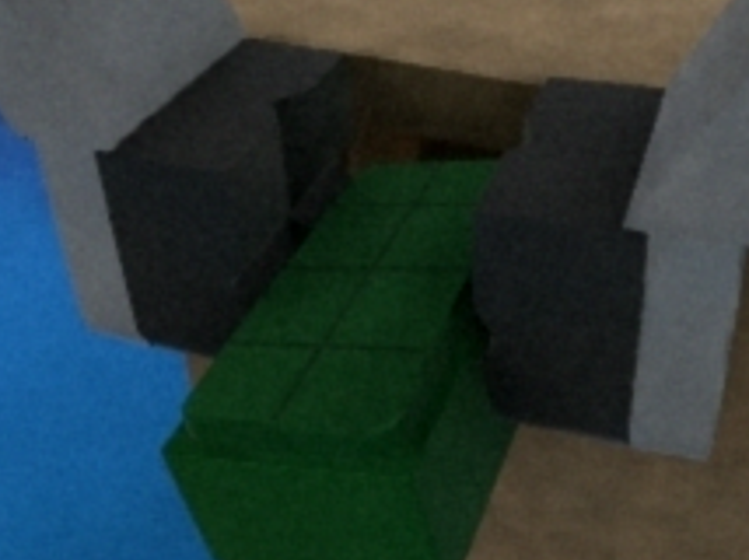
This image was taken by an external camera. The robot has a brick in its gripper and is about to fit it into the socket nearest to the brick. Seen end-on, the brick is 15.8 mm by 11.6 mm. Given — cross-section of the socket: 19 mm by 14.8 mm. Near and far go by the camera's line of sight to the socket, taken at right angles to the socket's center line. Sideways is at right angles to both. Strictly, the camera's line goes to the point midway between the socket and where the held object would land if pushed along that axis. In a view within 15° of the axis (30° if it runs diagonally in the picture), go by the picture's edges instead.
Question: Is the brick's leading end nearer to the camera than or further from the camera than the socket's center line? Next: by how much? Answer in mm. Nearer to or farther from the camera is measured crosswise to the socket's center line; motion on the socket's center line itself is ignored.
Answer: nearer, 3 mm
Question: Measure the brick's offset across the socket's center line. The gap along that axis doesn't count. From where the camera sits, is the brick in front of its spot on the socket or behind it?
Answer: in front
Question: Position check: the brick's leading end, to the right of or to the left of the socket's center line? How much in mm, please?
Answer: 0 mm
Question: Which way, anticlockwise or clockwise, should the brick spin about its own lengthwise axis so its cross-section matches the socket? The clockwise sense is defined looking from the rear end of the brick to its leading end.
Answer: clockwise
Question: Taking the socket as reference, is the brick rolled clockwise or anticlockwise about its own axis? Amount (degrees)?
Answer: anticlockwise, 15 degrees
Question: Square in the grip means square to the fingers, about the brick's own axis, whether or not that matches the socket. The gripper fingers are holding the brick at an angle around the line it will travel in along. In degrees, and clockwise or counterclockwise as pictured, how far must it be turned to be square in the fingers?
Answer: 11 degrees, clockwise
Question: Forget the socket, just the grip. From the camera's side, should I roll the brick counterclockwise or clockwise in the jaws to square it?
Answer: clockwise
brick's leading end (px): [464, 218]
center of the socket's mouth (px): [456, 221]
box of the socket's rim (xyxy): [347, 122, 579, 316]
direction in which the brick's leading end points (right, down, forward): [0.26, -0.52, 0.81]
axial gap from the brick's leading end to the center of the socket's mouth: 3 mm
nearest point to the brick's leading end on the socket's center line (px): [444, 243]
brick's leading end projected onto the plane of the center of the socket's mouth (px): [476, 197]
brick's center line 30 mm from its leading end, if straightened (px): [315, 494]
